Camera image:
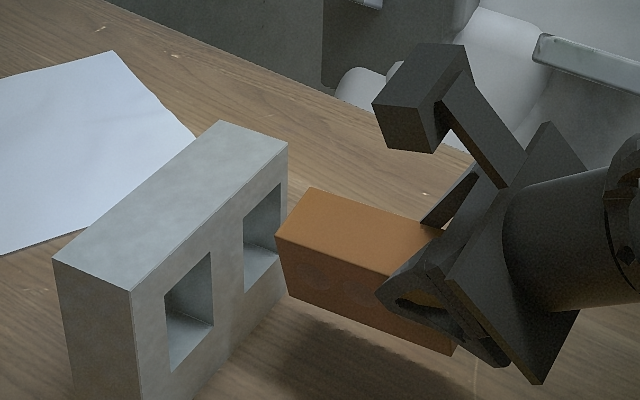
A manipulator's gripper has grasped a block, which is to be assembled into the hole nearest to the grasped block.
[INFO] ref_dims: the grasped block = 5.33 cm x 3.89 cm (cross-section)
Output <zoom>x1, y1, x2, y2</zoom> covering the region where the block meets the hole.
<zoom>220, 90, 470, 340</zoom>
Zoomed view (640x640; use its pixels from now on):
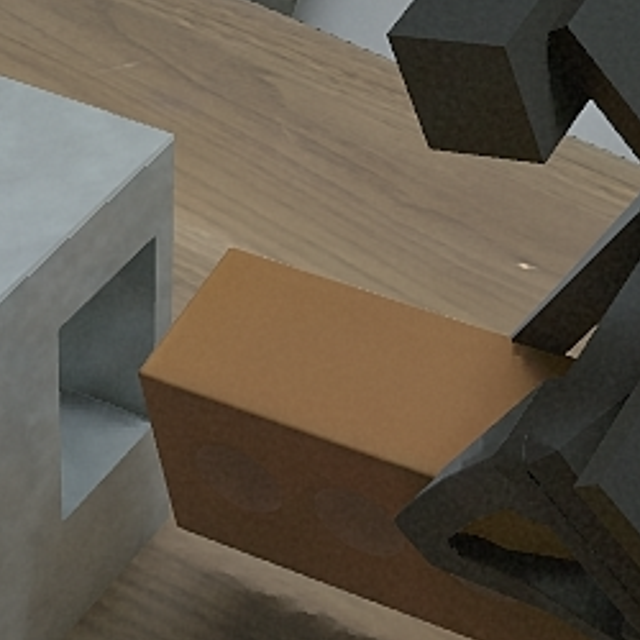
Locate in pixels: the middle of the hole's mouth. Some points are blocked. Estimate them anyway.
(108, 379)
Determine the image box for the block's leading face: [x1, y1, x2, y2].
[134, 242, 259, 528]
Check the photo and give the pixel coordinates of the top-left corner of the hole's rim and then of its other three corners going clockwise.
(57, 329), (155, 234), (154, 423), (62, 523)
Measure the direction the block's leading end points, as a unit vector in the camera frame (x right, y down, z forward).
[-0.87, -0.28, 0.41]
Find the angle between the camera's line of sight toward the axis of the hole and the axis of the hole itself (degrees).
66°
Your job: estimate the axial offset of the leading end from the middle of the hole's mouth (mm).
22.2 mm
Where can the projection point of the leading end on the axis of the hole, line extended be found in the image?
(196, 412)
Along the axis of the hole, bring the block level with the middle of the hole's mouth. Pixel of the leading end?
(112, 354)
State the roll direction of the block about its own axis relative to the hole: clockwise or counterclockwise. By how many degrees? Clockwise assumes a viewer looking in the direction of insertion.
Counterclockwise, 14°
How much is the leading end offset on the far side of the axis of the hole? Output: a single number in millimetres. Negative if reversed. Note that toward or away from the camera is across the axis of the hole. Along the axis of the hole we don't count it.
-2.7
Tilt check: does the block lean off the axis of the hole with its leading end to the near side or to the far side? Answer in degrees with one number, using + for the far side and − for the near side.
3
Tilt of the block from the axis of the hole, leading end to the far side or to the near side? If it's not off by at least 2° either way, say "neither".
Far side
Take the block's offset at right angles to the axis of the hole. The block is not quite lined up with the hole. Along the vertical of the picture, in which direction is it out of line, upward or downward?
Upward
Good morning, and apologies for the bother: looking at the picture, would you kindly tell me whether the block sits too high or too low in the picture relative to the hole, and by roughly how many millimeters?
Too high, by 5.3 mm
